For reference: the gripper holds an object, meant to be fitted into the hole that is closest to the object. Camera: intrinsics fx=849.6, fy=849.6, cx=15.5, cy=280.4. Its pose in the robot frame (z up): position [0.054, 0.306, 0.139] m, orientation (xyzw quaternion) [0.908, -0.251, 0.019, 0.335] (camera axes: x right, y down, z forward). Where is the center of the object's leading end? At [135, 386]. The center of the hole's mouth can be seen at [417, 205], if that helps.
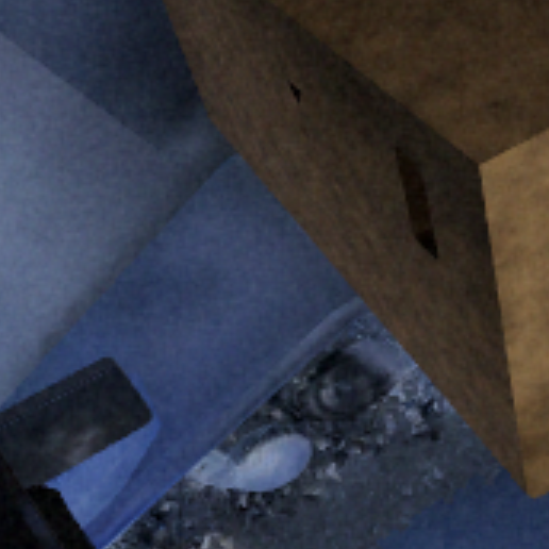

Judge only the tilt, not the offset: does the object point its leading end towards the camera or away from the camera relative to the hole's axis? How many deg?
towards, 1 degree
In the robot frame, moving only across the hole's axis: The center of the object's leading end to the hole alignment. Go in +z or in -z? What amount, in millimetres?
-z, 5.0 mm
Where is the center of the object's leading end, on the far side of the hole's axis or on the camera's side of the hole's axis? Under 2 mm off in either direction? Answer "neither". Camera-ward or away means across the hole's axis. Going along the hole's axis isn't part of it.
camera's side
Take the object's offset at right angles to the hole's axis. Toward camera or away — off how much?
4.1 mm toward the camera.
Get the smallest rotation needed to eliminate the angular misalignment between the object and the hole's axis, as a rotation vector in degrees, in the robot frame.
[0, -1, -2]
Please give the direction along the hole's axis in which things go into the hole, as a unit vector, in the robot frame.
[1.00, 0.00, 0.00]
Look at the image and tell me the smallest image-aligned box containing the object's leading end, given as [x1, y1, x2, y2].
[111, 349, 157, 422]
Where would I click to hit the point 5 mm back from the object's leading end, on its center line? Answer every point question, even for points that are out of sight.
[87, 412]
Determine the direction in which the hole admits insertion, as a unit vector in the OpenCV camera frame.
[0.87, -0.47, -0.13]
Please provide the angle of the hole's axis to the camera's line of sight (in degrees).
73 degrees
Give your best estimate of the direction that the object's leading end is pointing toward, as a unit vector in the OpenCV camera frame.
[0.86, -0.50, -0.14]
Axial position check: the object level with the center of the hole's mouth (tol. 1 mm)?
no
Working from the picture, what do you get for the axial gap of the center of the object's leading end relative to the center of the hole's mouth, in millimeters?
30.6 mm
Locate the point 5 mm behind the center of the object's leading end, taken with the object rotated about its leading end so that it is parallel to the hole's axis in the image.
[87, 411]
